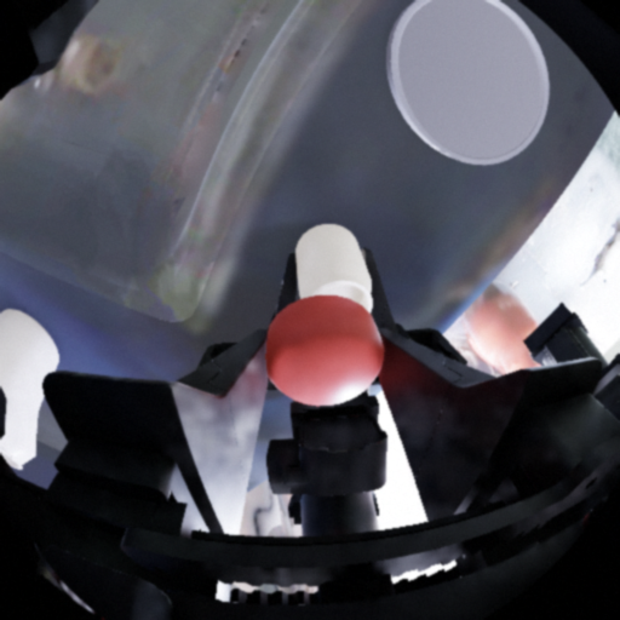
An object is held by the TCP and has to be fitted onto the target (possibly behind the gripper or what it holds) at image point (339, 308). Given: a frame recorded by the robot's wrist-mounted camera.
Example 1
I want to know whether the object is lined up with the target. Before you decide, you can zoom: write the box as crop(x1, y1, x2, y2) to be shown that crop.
crop(200, 180, 440, 420)
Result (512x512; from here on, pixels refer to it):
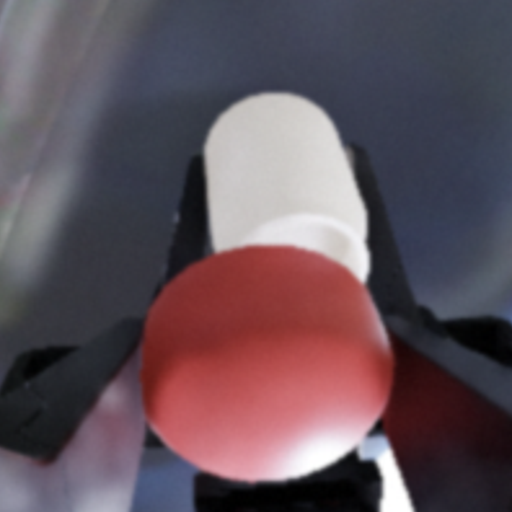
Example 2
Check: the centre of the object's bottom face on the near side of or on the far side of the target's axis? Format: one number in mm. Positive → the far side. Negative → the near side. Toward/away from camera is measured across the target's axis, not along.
-16.9
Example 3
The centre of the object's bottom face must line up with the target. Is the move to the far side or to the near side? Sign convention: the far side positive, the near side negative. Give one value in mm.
16.9
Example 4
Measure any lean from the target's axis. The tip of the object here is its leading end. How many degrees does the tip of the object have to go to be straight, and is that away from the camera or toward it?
6°, toward the camera
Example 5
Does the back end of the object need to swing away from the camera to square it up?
Yes
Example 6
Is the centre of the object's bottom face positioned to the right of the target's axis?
No
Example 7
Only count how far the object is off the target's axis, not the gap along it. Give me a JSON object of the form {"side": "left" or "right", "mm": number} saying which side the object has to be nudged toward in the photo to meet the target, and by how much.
{"side": "right", "mm": 9.9}
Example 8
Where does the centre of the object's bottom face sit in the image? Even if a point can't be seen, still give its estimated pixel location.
x=261, y=345
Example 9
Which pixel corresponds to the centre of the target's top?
x=299, y=273
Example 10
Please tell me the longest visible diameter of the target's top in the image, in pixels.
144 px
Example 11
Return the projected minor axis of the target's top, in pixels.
108 px
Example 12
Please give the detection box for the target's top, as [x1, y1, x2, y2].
[228, 214, 368, 324]
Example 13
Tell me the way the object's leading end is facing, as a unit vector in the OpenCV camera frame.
[-0.06, -0.57, 0.82]
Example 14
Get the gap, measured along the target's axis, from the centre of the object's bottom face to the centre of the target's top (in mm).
36.6 mm
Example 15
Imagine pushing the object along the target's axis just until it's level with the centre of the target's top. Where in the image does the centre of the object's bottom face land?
x=245, y=223
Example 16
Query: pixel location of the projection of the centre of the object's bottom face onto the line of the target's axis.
x=324, y=394
